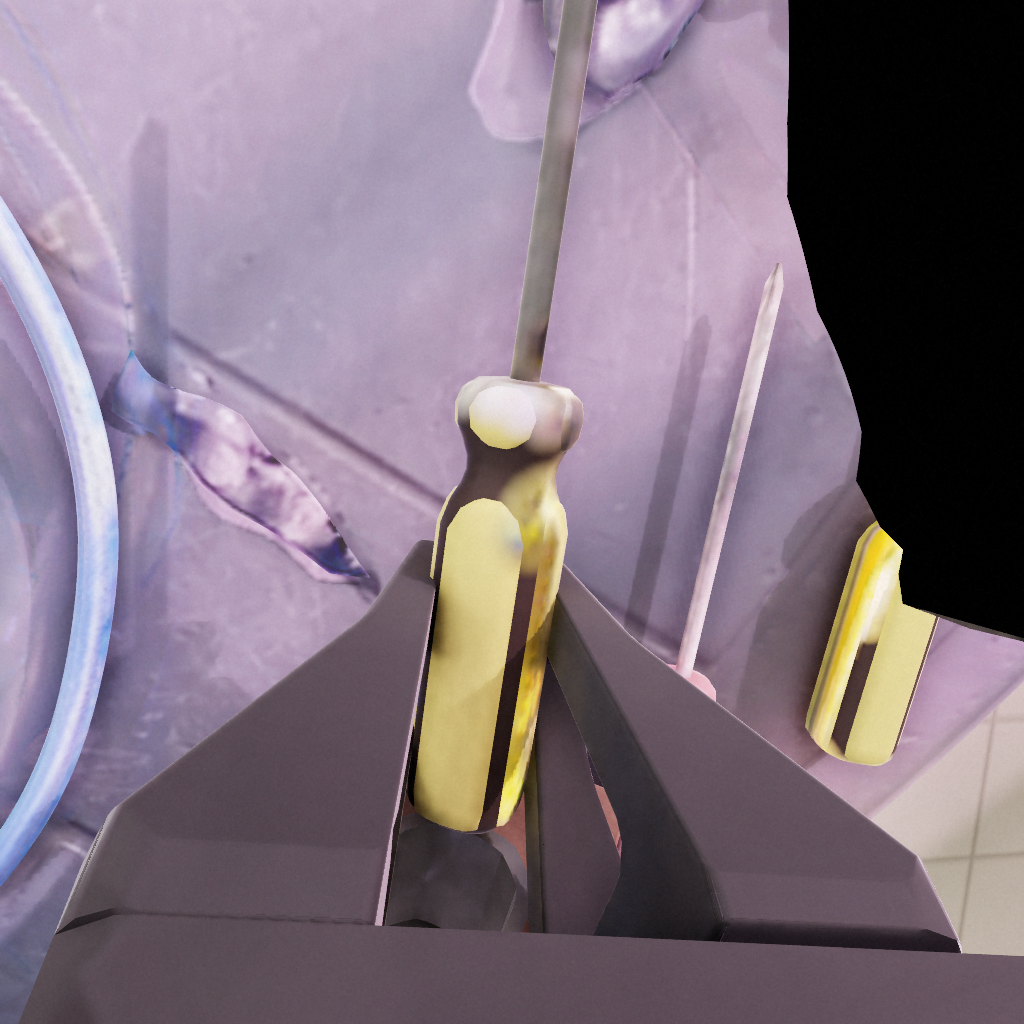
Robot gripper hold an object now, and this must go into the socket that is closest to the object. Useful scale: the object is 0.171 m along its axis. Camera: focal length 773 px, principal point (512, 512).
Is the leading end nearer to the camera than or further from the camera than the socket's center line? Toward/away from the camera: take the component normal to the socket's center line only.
Further
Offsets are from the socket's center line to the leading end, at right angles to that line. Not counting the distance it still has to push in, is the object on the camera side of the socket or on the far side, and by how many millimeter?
On the far side, 5.2 mm.
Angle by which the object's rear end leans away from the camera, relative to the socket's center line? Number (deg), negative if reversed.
16.3
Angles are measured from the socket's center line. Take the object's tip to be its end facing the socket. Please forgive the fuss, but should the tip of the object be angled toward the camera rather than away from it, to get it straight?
No
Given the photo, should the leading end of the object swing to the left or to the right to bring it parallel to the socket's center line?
Left
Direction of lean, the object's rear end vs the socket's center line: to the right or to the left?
Left
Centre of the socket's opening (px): (444, 887)
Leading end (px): (461, 812)
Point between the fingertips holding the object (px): (482, 576)
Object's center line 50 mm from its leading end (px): (508, 492)
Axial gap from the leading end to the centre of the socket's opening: 11.1 mm
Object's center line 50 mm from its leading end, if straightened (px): (535, 541)
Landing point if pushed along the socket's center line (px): (448, 856)
